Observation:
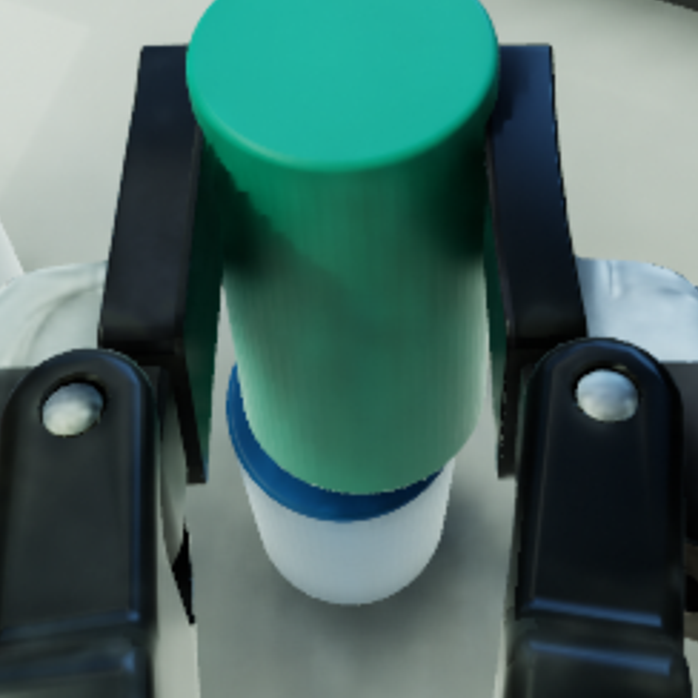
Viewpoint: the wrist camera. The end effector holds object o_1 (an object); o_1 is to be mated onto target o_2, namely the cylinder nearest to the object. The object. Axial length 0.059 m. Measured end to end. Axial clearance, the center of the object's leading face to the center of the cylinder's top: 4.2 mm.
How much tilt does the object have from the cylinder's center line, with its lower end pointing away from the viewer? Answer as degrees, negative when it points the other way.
-15

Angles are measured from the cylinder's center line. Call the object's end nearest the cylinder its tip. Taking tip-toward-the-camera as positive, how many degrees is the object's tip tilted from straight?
15 degrees

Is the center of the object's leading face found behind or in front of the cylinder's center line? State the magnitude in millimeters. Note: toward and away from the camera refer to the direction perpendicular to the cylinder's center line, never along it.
0.2 mm behind
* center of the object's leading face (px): (364, 385)
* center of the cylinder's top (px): (344, 398)
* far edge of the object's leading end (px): (358, 286)
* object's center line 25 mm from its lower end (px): (356, 263)
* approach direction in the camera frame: [0.01, 0.49, 0.87]
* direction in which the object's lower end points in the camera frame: [0.03, 0.69, 0.72]
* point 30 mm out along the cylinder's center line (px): (337, 317)
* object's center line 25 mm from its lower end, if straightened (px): (361, 317)
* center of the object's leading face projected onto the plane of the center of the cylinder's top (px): (364, 395)
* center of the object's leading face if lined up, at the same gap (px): (343, 388)
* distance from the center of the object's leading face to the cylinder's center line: 2.6 mm
